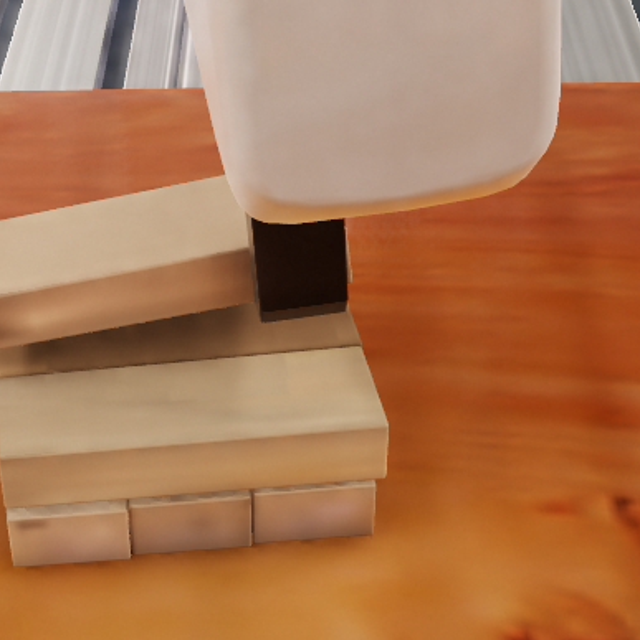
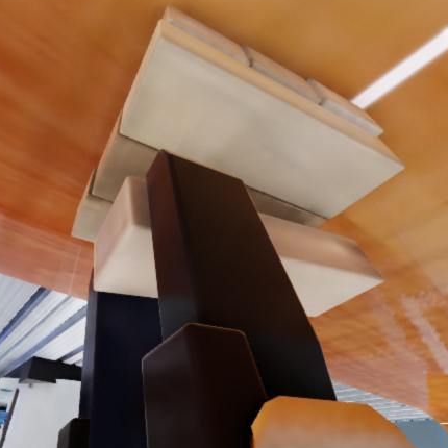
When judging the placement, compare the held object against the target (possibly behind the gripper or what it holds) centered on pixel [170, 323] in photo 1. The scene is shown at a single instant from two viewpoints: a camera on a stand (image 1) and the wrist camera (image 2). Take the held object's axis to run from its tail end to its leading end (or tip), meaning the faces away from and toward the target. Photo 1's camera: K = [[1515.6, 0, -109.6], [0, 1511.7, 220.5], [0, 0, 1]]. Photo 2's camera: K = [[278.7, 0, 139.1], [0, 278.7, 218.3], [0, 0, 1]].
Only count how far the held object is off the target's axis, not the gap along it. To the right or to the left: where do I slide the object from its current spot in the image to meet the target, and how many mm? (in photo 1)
To the right, 2.5 mm
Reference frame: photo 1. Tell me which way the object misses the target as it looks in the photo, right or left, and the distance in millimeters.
Left, 2.5 millimeters
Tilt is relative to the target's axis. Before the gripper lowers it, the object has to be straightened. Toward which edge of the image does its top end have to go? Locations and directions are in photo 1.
Right
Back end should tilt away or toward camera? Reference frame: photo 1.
away
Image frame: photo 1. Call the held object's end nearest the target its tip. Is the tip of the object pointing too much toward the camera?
No
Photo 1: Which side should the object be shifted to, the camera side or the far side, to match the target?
The far side, 3.3 mm.
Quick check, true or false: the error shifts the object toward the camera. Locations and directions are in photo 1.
True
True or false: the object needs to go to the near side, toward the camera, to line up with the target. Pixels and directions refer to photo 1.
False
